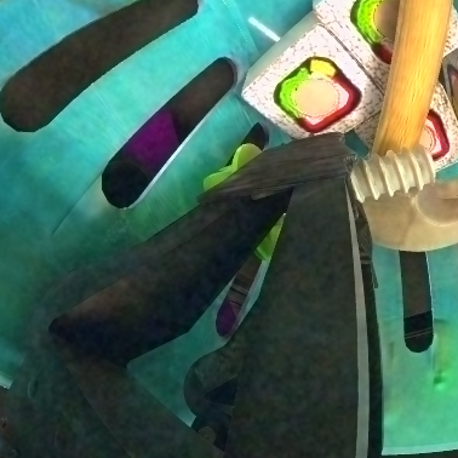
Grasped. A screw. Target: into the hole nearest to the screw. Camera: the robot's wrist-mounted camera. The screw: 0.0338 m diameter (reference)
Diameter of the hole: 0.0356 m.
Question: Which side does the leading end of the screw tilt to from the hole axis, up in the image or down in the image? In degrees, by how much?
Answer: Down, 5 degrees
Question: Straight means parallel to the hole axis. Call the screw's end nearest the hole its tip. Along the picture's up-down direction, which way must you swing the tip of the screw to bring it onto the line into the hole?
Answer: Upward
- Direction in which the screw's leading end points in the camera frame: [-0.89, 0.19, 0.41]
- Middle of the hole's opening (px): (126, 206)
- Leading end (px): (226, 209)
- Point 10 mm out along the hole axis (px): (143, 202)
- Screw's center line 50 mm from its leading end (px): (398, 171)
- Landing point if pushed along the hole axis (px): (129, 222)
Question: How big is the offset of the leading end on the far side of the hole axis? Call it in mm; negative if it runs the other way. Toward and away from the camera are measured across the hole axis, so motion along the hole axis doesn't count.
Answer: 0.3
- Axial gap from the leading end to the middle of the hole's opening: 43.5 mm
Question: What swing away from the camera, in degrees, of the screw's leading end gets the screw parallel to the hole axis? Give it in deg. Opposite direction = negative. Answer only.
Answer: 1
